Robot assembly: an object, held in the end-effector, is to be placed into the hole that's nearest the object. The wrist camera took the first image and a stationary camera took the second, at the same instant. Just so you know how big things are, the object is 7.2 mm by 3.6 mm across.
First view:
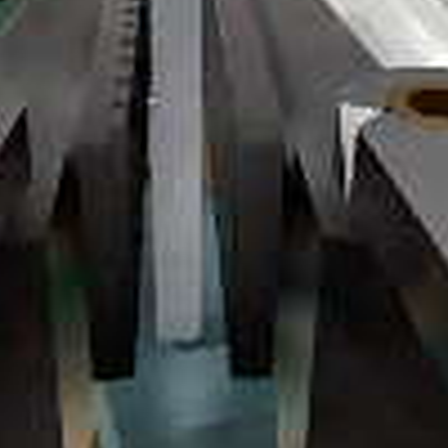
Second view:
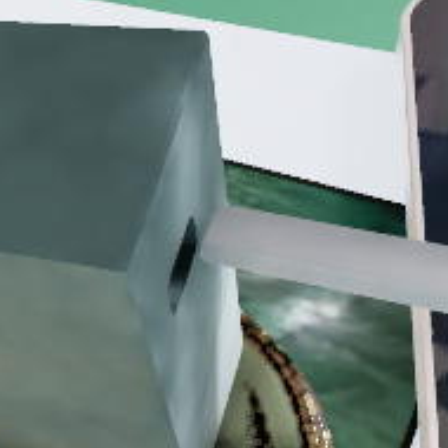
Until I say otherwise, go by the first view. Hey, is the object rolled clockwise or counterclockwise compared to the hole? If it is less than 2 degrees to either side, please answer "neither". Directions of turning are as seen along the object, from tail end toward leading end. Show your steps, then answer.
Across its leading end, its midline runs from x=156, y=335 to x=199, y=333
Matched to the hole, that would run from x=156, y=338 to x=198, y=330
So it's rolled about 12° clockwise
Final answer: clockwise
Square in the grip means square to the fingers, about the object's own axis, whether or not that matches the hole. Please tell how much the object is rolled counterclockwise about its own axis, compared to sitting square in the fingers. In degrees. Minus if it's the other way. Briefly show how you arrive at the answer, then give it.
Across its leading end, its midline runs from x=156, y=335 to x=199, y=333
Square in the fingers, that would run from x=156, y=334 to x=199, y=334
So it's rolled about 1° counterclockwise
Final answer: 1
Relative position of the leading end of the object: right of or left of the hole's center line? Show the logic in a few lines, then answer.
Leading end at x=178, y=334, hole at x=202, y=333
Gap along the axis ≈ 1.8 mm
Pushed straight in, it lands at x=178, y=342
Its miss has a component of 24.0 px left
Scale that way ≈ 5.93 px/mm
Offset = 24.0 / 5.93 = 4.0 mm
Final answer: left
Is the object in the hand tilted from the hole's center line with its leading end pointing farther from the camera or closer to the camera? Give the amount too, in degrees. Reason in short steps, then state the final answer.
If it were straight, the object would be seen about 46° from end-on
It's seen about 50° from end-on
Its tail end leans 50 - 46 = 4° farther from the camera, so its leading end points closer to the camera
Final answer: closer, 4 degrees
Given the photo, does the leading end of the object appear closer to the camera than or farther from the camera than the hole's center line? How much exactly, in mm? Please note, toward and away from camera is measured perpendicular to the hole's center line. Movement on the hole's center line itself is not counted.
closer, 2.1 mm
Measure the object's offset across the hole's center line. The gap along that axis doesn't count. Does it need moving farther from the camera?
Yes.
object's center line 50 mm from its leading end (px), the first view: x=176, y=51
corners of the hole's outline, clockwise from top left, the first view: x=166, y=324, x=226, y=312, x=239, y=342, x=175, y=354
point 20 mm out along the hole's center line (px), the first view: x=202, y=239
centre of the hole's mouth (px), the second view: x=182, y=265
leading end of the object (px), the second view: x=207, y=231
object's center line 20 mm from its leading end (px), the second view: x=389, y=267
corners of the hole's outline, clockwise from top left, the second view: x=192, y=209, x=198, y=244, x=173, y=320, x=166, y=289
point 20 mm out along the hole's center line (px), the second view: x=365, y=294
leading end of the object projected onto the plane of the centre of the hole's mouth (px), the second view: x=192, y=229
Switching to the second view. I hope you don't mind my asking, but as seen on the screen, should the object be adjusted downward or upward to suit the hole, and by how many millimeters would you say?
Downward, 4.3 mm
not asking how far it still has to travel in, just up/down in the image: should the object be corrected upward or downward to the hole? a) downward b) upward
a
